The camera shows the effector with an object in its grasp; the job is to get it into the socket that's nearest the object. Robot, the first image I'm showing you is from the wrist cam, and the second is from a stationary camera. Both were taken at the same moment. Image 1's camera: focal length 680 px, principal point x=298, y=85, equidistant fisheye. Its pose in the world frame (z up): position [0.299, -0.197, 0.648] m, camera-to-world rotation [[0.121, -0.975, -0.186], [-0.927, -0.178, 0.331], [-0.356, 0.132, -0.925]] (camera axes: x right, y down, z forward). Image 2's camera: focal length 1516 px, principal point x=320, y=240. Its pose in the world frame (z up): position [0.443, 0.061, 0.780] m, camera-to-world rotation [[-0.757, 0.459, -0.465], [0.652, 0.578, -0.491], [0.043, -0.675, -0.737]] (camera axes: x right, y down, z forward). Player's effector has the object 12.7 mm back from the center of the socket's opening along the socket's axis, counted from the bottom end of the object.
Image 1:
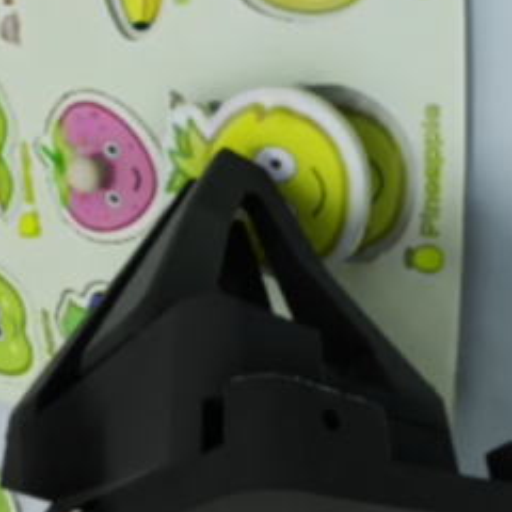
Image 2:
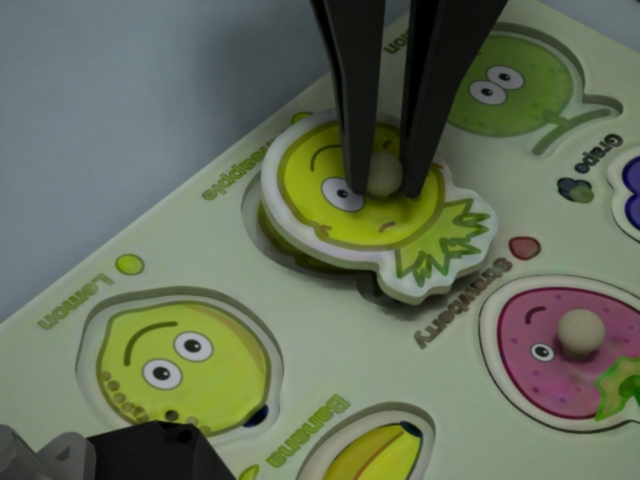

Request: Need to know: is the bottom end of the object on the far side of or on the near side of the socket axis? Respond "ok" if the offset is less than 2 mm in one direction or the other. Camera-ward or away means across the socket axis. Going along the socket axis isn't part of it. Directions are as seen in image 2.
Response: near side
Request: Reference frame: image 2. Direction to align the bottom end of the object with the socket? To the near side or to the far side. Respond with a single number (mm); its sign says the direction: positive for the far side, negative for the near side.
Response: 5.6
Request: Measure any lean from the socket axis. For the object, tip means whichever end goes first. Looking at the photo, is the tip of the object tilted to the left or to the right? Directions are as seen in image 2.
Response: To the left.
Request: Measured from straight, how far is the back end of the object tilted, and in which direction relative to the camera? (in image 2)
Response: 6°, toward the camera
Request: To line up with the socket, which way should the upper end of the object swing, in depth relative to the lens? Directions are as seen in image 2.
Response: Away from the lens
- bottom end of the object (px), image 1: x=259, y=182
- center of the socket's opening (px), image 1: x=301, y=178
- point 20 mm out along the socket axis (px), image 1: x=273, y=198
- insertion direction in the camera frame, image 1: [0.36, -0.13, 0.93]
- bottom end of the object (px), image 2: x=377, y=204
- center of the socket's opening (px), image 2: x=357, y=220
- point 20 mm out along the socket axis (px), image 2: x=361, y=169
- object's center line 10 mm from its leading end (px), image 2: x=383, y=182
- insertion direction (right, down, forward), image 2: [-0.04, 0.67, 0.74]
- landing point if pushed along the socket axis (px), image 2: x=373, y=237
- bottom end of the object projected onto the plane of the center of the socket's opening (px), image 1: x=277, y=170
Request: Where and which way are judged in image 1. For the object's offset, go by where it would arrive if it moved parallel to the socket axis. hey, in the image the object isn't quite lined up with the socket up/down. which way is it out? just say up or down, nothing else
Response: up
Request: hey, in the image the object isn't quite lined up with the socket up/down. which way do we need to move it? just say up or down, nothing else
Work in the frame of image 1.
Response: down
